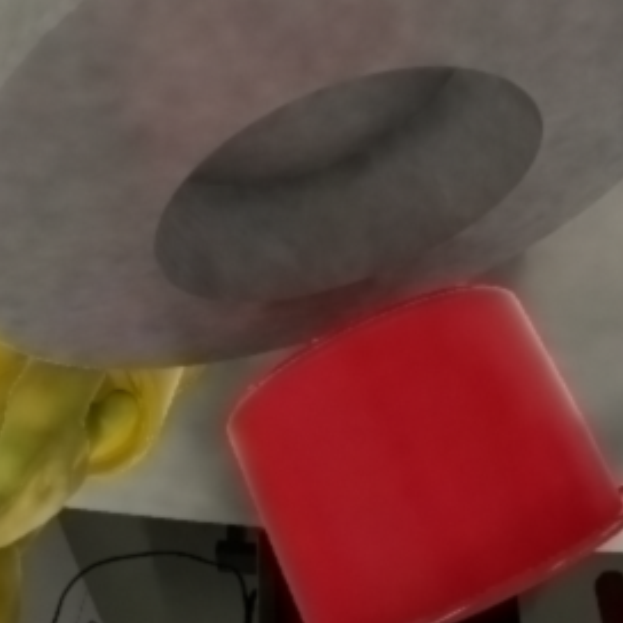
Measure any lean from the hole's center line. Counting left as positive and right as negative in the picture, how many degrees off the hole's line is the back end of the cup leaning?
-4.4°

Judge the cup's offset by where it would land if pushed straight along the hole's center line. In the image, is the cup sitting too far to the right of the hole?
No

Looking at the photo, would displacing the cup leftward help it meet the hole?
No

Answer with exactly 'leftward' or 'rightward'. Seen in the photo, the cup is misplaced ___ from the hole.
leftward

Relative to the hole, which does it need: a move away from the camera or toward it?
toward

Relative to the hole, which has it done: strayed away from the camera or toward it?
away

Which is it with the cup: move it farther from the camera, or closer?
Move it closer to the camera, 27.2 mm.
